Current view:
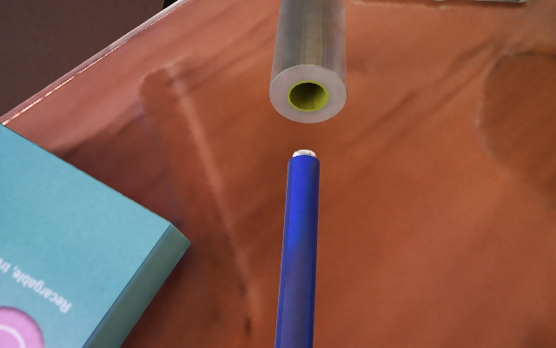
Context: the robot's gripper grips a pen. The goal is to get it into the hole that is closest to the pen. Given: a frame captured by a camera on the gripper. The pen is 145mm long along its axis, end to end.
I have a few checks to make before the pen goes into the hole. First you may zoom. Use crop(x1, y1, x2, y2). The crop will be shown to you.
crop(160, 10, 450, 300)
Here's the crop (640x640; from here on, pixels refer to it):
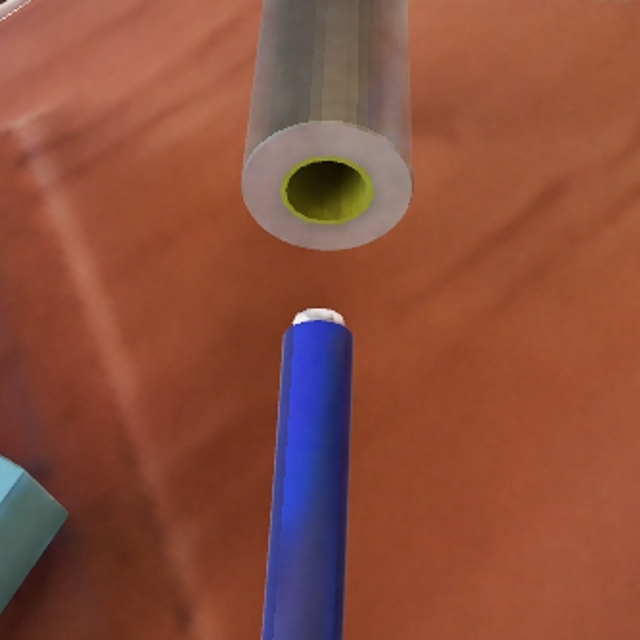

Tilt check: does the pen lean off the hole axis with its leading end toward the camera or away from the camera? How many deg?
10 deg toward

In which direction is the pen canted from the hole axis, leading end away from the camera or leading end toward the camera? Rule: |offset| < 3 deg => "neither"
Toward

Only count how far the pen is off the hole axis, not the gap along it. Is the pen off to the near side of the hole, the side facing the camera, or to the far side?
near

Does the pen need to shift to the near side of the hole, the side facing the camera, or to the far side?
far

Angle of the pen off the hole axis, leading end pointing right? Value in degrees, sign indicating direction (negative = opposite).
1

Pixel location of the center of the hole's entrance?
(326, 191)

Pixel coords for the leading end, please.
(319, 320)

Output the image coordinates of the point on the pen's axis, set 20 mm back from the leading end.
(310, 459)

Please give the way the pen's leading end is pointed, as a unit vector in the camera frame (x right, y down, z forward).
[0.08, -0.89, 0.45]

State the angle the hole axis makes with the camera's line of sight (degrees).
43

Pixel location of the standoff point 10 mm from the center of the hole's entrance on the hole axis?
(324, 236)

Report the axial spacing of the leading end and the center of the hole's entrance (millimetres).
33.2

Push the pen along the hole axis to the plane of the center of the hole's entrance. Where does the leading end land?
(326, 155)
